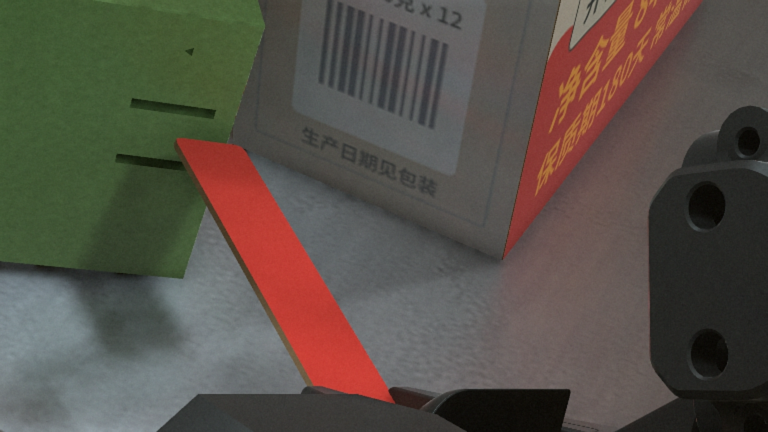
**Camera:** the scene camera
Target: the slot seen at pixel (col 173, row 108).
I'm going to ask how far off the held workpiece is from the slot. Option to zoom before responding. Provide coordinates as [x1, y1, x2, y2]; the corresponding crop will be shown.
[30, 70, 350, 390]
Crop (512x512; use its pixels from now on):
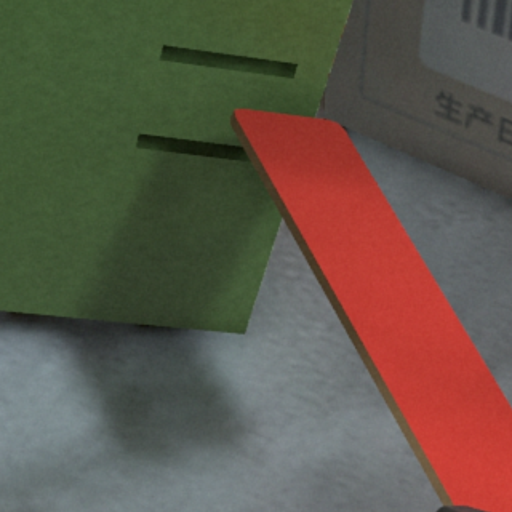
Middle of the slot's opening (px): (229, 62)
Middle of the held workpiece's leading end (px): (283, 118)
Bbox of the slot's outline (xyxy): [159, 45, 297, 78]
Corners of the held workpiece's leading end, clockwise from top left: (231, 107), (338, 121), (333, 129), (226, 115)
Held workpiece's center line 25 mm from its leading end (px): (351, 235)
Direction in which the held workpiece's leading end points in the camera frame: [-0.44, -0.67, 0.60]
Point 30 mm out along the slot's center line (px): (254, 192)
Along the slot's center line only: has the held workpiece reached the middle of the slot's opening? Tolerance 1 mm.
No
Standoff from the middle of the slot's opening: 7.7 mm
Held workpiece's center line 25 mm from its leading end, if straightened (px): (307, 229)
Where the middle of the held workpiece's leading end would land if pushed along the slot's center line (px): (276, 86)
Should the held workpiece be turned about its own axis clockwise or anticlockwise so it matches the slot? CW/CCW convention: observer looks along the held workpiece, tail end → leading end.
Anticlockwise
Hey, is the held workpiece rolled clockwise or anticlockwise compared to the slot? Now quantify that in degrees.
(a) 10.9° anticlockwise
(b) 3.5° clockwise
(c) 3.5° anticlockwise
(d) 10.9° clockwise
d
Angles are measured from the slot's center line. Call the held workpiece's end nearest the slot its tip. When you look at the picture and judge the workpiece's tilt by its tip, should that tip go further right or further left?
The tip should go further right.
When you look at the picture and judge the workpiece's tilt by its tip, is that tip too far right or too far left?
The tip is too far left.
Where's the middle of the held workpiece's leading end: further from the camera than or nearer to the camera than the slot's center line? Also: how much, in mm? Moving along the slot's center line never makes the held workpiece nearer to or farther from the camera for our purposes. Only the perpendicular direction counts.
6.0 mm further
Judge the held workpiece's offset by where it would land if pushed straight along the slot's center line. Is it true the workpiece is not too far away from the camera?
No
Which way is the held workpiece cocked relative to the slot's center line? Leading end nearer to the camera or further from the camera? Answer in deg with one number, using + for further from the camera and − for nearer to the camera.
-8.0
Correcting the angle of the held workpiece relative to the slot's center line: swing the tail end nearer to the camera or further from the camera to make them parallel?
Nearer
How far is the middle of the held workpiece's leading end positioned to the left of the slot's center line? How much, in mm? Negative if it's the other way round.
-6.0
